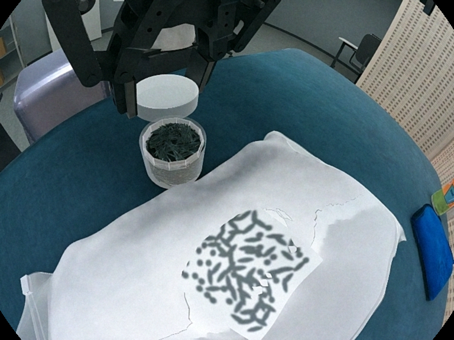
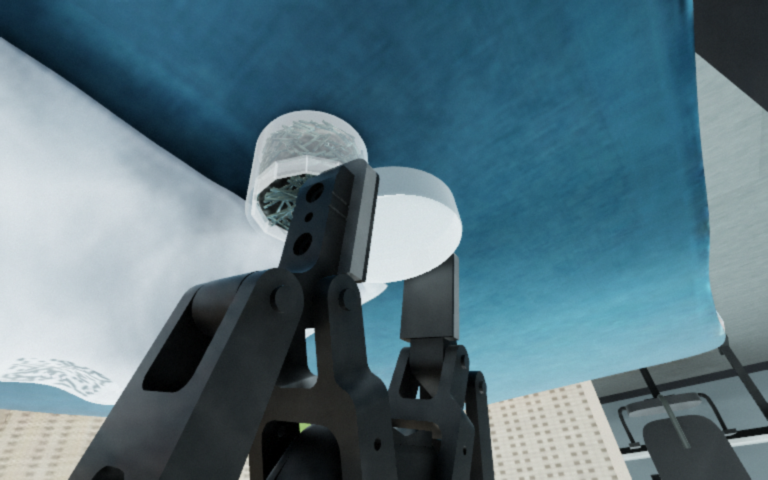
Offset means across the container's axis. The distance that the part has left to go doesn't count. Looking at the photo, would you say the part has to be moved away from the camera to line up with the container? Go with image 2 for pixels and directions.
Yes
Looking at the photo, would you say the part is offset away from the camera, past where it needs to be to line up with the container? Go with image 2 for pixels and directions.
No
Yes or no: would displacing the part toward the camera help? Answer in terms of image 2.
No
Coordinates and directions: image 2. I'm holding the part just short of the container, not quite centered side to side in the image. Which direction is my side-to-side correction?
Leftward.
